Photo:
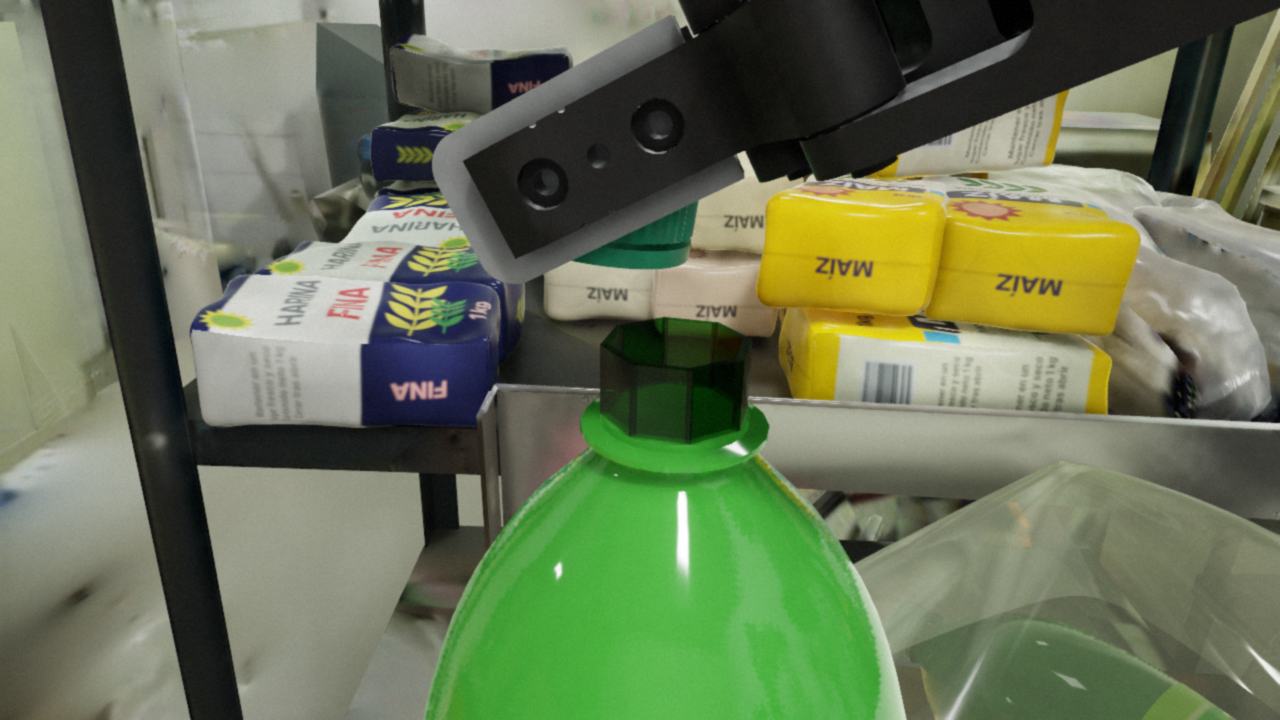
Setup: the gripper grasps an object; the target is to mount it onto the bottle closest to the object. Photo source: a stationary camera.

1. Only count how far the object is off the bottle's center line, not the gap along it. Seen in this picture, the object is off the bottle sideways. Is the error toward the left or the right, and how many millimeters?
Toward the left, 14 mm
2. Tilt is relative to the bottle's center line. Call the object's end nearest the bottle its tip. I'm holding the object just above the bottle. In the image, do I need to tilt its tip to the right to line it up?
Yes
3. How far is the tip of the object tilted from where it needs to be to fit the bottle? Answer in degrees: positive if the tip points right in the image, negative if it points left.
-9.0°
